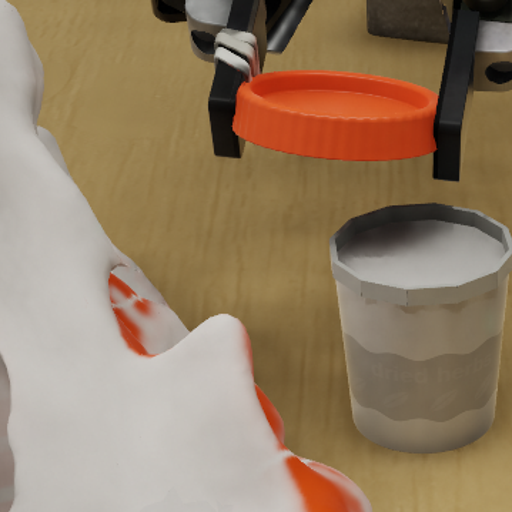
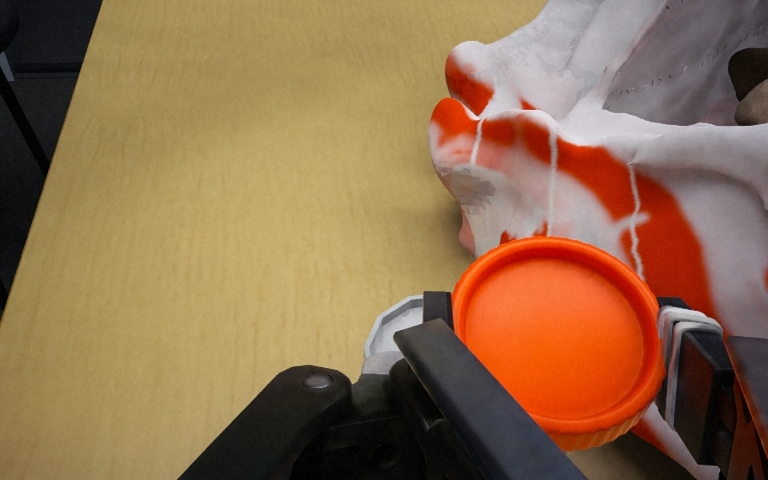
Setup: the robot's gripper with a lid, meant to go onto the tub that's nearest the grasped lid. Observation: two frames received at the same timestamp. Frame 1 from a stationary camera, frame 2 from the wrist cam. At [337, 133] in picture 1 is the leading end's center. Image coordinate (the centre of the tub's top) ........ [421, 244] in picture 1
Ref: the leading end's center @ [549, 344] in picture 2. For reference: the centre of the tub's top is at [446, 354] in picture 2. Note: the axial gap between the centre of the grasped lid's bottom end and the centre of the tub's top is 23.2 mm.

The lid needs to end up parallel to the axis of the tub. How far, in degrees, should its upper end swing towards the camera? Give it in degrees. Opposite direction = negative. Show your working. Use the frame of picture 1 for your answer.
If it were straight, the lid would be seen about 66° from end-on
It's seen about 76° from end-on
Its upper end leans 76 - 66 = 10° further from the camera, so its leading end points nearer to the camera
=> 10
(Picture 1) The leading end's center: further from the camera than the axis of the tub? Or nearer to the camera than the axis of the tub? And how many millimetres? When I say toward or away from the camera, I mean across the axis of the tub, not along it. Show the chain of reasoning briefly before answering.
Picture 1: leading end at [337, 133], tub at [421, 244]
Picture 2: leading end at [549, 344], tub at [446, 354]
Let g be the gap along the axis, d the offset away from picture 1's camera, and s the offset to the right in picture 1
s ≈ -19.7 mm
In picture 1 it looks 27.2 mm out along the axis: 0.89 g + 0.46 d + 0.01 s = 27.2
In picture 2 it looks 7.9 mm out along the axis: 0.6 g - 0.76 d - 0.27 s = 7.9
Solving: g = 23.1 mm, d = 14.8 mm
=> 14.8 mm further
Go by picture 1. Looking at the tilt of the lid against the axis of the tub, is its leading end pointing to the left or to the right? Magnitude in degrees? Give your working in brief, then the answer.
Leading end at [337, 133]
10 mm back along its center line: [340, 93]
If it were straight, that would be at [336, 95]
The difference has a component of 4.5 px to the right
At about 4.14 px/mm, that's 4.5 / 4.14 = 1.1 mm
Its upper end leans asin(1.1 / 10) = 6° that way, so its leading end points to the left
=> 6° left
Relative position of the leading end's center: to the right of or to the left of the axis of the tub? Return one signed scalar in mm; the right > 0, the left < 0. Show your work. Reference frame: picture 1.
Leading end at [337, 133], tub at [421, 244]
Gap along the axis ≈ 23.2 mm
Pushed straight on, it lands at [340, 219]
Its miss has a component of 79.7 px to the left
Scale that way ≈ 4.06 px/mm
Offset = 79.7 / 4.06 = 19.6 mm
=> -19.6
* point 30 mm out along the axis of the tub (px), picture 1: [419, 130]
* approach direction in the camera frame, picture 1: [0.03, 0.86, 0.51]
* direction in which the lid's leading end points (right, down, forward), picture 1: [-0.08, 0.93, 0.35]
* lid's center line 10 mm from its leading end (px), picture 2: [556, 325]
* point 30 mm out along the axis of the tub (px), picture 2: [462, 282]
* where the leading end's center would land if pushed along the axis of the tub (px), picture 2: [529, 397]
